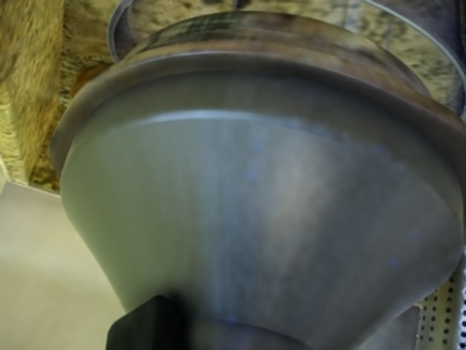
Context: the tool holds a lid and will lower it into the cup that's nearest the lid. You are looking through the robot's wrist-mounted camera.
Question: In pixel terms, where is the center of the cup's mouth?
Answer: x=278, y=96
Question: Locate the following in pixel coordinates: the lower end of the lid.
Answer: x=266, y=148
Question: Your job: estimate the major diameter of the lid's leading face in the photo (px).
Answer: 338 px
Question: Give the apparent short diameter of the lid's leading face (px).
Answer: 217 px
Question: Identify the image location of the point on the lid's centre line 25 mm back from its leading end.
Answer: x=256, y=204
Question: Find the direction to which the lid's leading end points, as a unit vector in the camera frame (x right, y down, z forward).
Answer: [0.18, -0.80, 0.57]
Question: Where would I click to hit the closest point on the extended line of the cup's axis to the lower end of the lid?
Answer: x=265, y=148
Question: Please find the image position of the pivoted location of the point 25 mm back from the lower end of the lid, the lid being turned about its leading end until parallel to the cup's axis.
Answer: x=251, y=212
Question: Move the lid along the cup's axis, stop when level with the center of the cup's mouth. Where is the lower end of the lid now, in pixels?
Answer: x=279, y=95
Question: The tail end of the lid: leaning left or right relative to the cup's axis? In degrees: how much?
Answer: Right, 3°
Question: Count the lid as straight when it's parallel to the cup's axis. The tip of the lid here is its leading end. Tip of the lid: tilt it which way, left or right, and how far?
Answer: 3° to the right
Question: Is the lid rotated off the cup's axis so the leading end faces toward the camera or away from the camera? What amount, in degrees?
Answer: Away, 18°
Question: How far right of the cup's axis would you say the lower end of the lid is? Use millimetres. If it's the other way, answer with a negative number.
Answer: 0
